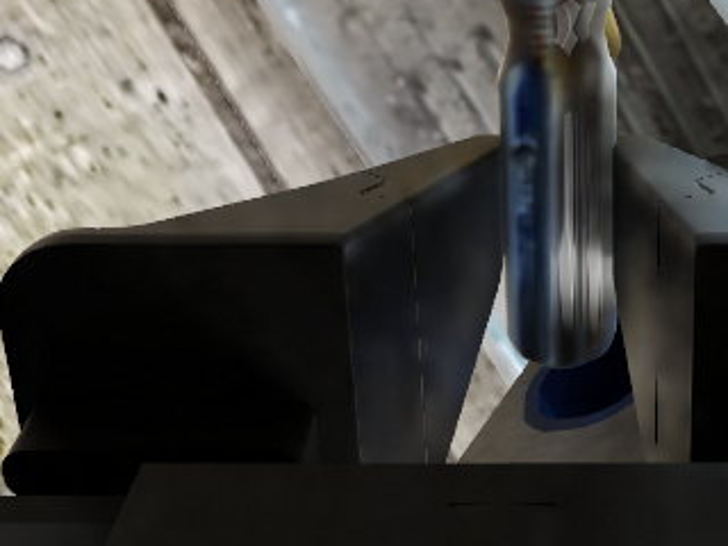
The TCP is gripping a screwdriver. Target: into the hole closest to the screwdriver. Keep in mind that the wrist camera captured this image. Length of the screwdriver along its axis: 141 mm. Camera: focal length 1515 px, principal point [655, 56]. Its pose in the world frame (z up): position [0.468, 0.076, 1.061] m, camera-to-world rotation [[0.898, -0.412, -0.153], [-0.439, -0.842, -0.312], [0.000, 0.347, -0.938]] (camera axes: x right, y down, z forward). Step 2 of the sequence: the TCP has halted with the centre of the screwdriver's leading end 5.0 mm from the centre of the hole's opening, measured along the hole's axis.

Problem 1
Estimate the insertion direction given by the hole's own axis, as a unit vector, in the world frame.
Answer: [0.00, -1.00, 0.00]
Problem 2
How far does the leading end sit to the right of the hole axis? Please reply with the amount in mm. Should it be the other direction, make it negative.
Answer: -3.5
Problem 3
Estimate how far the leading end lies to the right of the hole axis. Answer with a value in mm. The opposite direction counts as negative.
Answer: -3.5
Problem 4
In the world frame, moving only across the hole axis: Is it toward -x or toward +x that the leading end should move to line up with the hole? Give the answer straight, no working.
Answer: +x
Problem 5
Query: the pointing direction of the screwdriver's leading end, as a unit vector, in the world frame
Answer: [-0.45, -0.89, -0.03]
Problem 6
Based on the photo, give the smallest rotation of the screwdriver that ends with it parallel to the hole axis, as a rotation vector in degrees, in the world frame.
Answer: [-2, 0, 27]
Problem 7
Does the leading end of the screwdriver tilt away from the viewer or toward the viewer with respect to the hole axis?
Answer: Away
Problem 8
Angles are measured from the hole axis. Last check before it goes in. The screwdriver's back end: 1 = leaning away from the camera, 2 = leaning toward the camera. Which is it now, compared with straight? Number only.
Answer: 2
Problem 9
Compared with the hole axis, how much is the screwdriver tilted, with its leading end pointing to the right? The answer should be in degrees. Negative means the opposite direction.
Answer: -25
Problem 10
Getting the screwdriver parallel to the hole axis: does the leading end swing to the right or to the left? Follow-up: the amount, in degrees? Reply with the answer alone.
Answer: Right, 25°
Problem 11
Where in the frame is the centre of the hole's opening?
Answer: [602, 368]
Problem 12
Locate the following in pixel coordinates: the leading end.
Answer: [561, 351]
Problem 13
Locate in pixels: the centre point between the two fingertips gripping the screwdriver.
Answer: [567, 161]
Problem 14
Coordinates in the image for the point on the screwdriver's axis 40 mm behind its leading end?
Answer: [559, 73]
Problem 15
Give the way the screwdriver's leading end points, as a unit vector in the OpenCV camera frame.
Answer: [-0.02, 0.93, 0.38]
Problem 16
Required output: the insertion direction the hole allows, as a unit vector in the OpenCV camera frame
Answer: [0.44, 0.84, 0.31]
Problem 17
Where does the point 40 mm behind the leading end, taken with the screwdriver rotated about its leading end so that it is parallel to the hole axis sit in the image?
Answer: [413, 100]
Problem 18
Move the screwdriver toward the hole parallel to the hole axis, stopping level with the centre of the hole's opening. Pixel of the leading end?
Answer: [578, 380]
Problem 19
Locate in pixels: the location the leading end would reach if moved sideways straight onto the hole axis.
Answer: [585, 339]
